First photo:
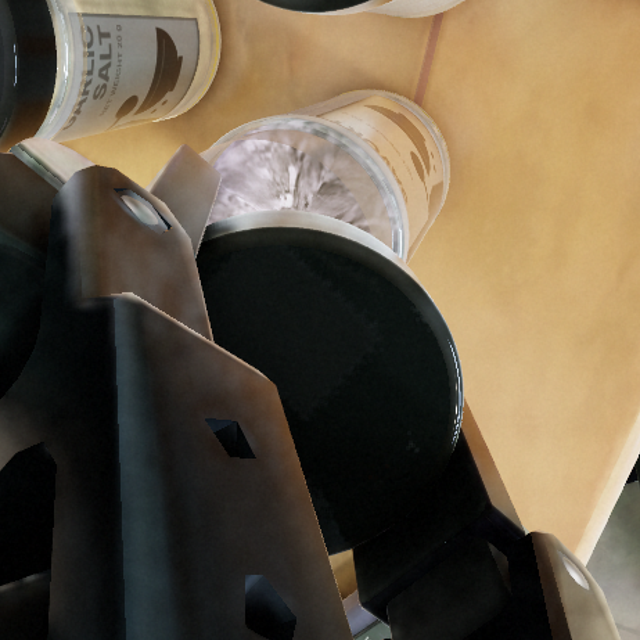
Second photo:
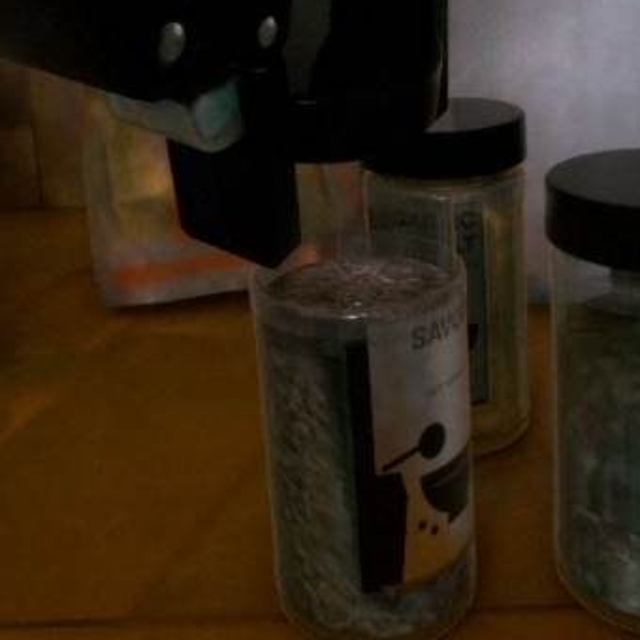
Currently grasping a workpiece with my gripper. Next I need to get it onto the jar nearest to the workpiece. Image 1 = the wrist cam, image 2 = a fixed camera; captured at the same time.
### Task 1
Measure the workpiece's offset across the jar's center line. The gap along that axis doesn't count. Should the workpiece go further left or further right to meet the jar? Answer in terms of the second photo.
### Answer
right

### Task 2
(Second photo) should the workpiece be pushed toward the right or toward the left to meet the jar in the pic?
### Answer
toward the right

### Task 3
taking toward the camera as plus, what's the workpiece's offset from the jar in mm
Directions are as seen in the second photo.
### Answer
+13 mm

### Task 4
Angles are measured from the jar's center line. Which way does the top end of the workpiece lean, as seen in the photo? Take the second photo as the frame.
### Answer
Right

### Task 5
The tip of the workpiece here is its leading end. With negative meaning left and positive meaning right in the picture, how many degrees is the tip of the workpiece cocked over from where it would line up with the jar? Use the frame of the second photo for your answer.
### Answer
-6°

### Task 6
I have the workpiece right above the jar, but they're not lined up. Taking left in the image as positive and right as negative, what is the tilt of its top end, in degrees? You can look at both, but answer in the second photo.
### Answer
-6°

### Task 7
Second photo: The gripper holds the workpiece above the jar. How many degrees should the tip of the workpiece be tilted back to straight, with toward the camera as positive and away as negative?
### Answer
+18°

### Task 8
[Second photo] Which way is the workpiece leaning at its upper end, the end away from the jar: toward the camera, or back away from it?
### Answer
Toward the camera
